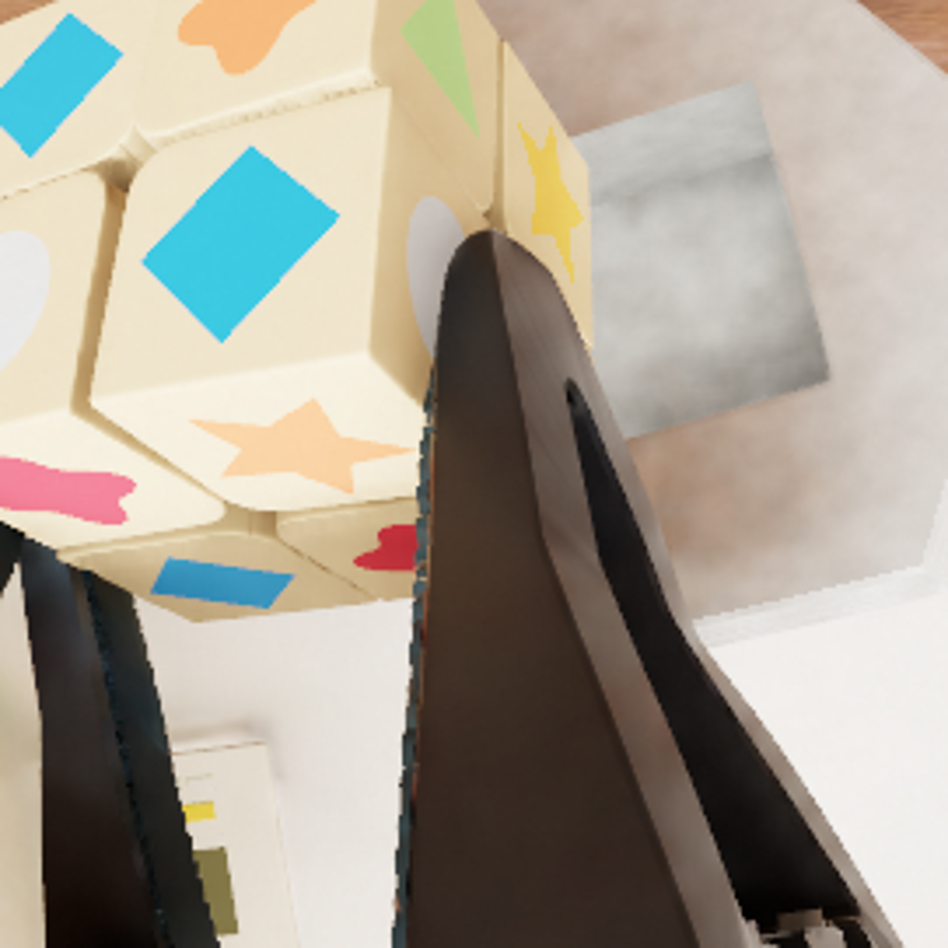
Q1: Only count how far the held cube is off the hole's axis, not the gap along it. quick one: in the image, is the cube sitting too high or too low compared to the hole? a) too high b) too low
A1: b
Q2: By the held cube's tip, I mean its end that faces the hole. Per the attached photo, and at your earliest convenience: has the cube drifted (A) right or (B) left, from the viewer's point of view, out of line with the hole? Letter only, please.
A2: B
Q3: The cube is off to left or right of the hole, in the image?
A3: Left
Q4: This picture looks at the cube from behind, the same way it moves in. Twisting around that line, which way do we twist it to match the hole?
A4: Counterclockwise.
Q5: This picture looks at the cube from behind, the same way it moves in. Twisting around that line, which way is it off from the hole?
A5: Clockwise.
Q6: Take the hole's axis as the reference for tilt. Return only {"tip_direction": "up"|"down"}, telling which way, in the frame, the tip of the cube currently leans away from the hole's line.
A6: {"tip_direction": "down"}
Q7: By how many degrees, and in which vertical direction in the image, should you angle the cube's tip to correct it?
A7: 13° up
